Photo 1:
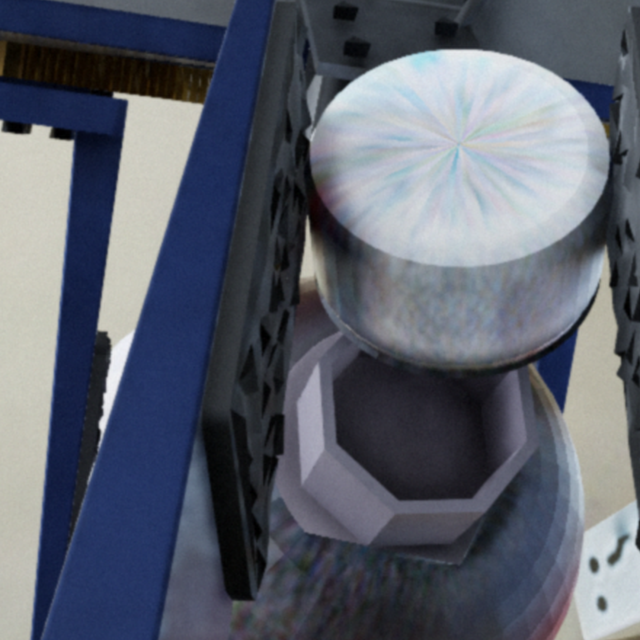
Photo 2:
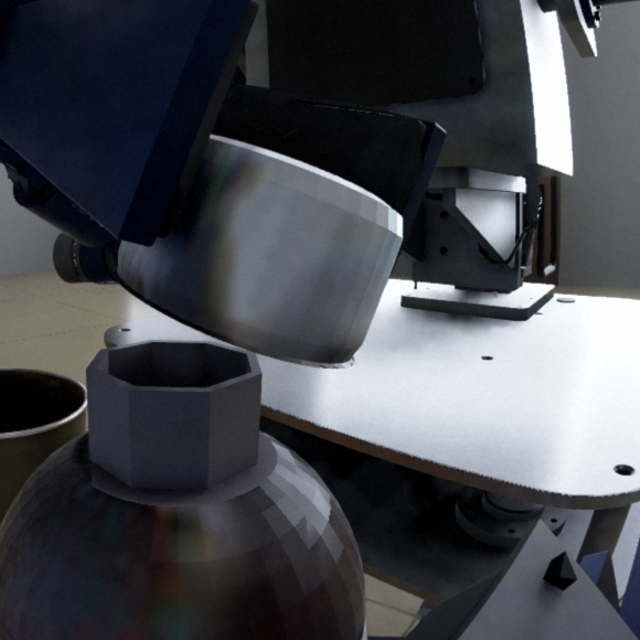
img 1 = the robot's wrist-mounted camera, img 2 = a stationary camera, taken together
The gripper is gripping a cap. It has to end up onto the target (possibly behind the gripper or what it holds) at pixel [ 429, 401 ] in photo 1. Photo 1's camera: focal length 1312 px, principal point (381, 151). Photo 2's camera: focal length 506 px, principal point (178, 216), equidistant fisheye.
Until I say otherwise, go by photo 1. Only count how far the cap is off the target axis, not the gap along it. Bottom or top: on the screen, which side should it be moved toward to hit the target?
bottom
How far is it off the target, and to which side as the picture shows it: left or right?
0.8 mm to the right
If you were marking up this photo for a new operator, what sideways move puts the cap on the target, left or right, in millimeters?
Left, 0.8 mm
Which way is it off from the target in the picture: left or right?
Right
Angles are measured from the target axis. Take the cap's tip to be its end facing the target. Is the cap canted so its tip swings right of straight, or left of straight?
Right
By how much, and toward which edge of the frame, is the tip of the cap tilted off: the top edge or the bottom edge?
14° toward the bottom edge
